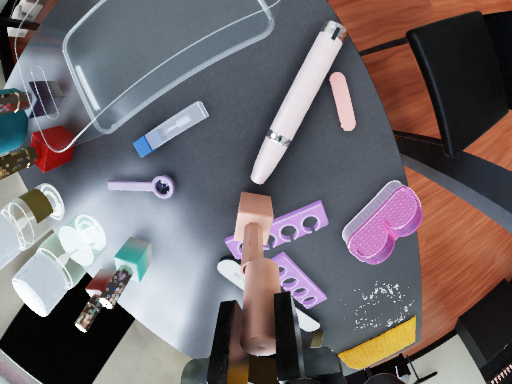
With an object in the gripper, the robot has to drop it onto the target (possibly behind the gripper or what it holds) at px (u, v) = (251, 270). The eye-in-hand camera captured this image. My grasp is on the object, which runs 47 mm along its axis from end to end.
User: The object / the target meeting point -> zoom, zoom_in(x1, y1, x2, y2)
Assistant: zoom_in(200, 244, 340, 384)
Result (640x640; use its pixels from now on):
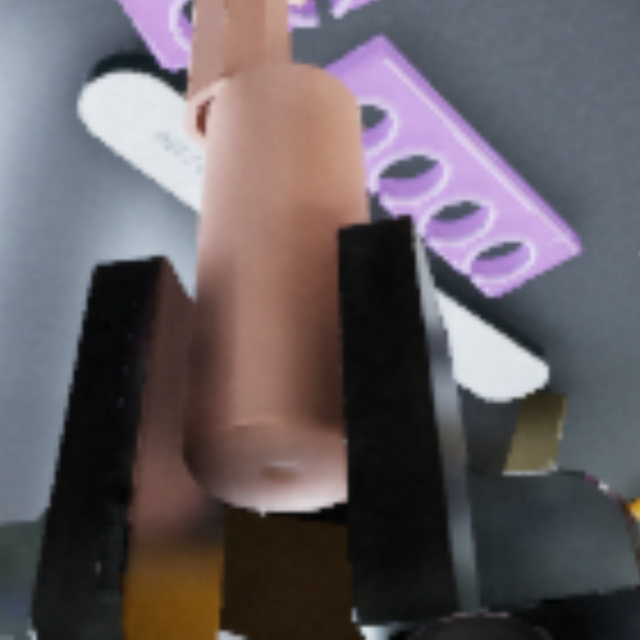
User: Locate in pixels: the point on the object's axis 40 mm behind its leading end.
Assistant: (283, 406)
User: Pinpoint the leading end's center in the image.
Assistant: (284, 122)
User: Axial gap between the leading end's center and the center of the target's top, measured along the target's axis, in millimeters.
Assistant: 4.2 mm
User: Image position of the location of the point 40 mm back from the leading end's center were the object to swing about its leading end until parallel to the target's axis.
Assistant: (292, 412)
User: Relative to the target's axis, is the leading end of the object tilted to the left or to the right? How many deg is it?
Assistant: right, 1°
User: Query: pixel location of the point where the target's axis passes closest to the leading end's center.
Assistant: (236, 144)
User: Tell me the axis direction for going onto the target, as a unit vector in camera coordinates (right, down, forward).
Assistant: [0.00, -0.38, 0.92]
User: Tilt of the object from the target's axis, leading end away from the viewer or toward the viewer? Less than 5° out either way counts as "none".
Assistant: none
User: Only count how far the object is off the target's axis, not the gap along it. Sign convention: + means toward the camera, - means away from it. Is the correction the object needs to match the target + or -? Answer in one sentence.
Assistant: The correction is -.
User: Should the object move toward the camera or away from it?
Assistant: away
